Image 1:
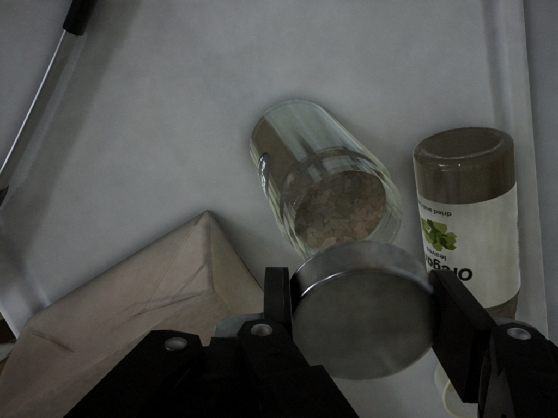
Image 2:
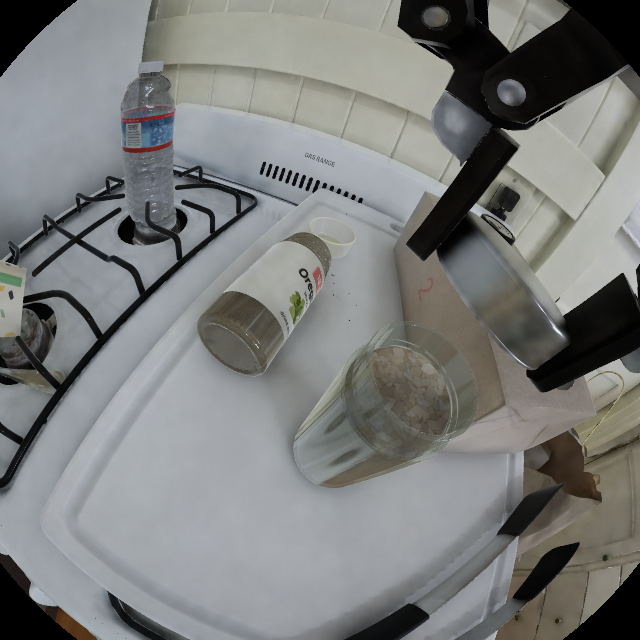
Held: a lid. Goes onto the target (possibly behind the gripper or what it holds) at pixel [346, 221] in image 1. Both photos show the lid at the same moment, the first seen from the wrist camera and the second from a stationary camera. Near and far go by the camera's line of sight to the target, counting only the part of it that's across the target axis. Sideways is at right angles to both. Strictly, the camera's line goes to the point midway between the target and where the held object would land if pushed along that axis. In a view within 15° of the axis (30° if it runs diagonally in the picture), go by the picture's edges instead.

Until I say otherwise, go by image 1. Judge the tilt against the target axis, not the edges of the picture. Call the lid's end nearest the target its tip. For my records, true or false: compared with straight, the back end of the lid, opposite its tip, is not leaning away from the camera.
False
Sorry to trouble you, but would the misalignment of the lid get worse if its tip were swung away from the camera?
No
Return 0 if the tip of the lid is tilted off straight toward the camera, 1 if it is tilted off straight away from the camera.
0
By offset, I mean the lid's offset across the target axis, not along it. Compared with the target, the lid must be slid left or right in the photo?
Right
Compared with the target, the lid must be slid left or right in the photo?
Right
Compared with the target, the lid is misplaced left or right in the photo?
Left
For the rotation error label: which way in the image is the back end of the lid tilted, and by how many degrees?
Left, 11°
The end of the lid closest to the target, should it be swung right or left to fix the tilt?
It should be swung left.
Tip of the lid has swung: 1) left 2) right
2
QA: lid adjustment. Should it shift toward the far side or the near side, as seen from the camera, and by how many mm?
Near side, 12.8 mm
